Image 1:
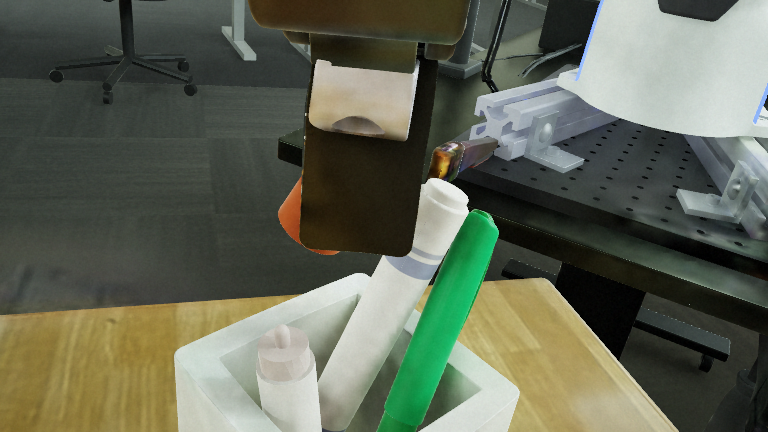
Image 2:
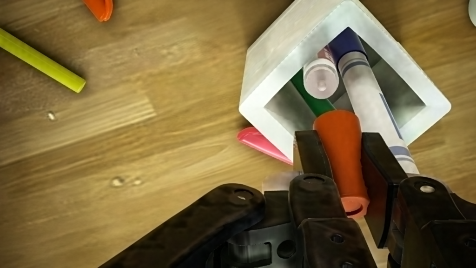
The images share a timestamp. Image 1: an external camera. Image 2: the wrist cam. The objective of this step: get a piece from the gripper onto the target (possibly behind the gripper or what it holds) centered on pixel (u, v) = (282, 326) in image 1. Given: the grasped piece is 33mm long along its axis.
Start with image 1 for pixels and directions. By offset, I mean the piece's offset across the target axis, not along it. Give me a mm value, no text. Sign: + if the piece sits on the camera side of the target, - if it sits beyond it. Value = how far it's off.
-2.1

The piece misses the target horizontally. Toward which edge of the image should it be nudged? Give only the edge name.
left

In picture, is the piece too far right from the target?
Yes

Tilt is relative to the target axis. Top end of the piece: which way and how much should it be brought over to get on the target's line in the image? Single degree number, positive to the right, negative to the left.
-27°

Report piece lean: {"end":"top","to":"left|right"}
{"end":"top","to":"right"}
